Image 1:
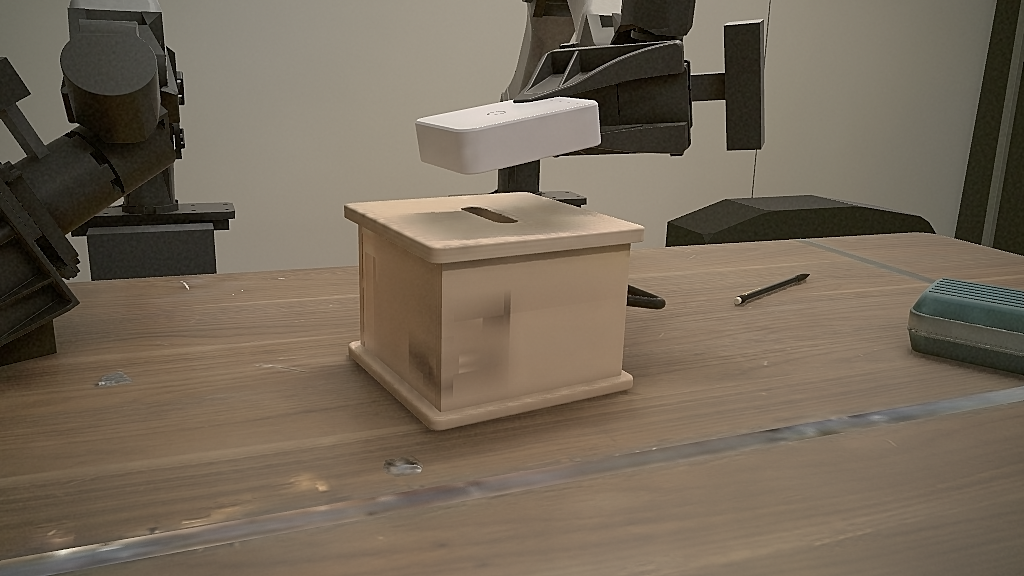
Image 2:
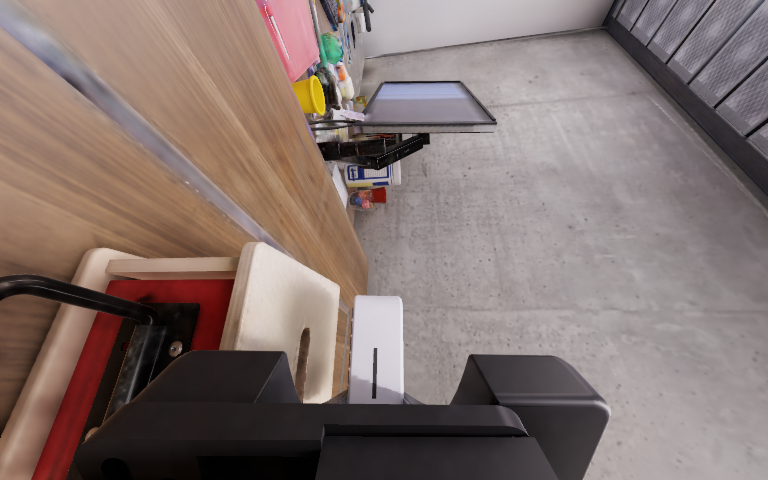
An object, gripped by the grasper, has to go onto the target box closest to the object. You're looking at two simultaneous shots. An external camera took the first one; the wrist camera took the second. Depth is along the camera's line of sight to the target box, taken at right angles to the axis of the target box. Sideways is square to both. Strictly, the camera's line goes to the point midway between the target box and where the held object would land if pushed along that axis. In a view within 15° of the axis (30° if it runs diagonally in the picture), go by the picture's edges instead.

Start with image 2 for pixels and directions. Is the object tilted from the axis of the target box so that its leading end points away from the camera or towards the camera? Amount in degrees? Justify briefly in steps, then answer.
If it were straight, the object would be seen about 77° from end-on
It's seen about 86° from end-on
Its back end leans 86 - 77 = 9° away from the camera, so its leading end points towards the camera
Final answer: Towards, 9°
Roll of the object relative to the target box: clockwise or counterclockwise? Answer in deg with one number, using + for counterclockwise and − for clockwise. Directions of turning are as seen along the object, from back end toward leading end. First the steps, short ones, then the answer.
Across its leading end, its midline runs from (350, 429) to (357, 303)
Matched to the target box, that would run from (351, 429) to (357, 303)
So it's rolled about 1° clockwise
Final answer: -1
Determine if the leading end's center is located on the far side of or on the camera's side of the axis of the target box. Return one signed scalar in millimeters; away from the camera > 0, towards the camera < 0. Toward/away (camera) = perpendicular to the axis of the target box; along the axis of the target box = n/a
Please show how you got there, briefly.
Image 2: leading end at (354, 361), target box at (301, 371)
Image 1: leading end at (509, 153), target box at (488, 214)
Let g be the gap along the axis, d the offset away from image 2's camera, and s the offset downward in image 2
s ≈ -7.5 mm
In image 2 it looks 33.1 mm out along the axis: 0.92 g + 0.4 d + 0.01 s = 33.1
In image 1 it looks 13.0 mm across the axis (right is positive): -0.93 d - 0.37 s = 13.0
Solving: g = 40.8 mm, d = -11.0 mm
Final answer: -11.0
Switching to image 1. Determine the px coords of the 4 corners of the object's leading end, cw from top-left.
(416, 161), (543, 133), (607, 144), (468, 178)
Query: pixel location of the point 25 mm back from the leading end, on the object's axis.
(505, 114)
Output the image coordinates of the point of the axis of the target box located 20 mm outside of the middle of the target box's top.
(489, 184)
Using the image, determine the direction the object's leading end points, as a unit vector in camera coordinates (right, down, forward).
[0.12, 0.93, 0.35]
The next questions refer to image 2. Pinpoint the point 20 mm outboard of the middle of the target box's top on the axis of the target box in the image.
(328, 372)
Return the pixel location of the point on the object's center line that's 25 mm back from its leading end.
(391, 361)
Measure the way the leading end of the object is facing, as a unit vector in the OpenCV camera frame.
[-1.00, -0.03, -0.03]
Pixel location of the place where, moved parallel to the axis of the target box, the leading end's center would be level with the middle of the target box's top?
(297, 359)
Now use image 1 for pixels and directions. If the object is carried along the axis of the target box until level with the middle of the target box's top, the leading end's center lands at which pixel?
(508, 216)
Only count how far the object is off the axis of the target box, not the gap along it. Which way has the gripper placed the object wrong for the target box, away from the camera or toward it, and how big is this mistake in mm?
Toward the camera, 2.8 mm.
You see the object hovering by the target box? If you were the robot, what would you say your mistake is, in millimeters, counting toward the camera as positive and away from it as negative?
+2.8 mm
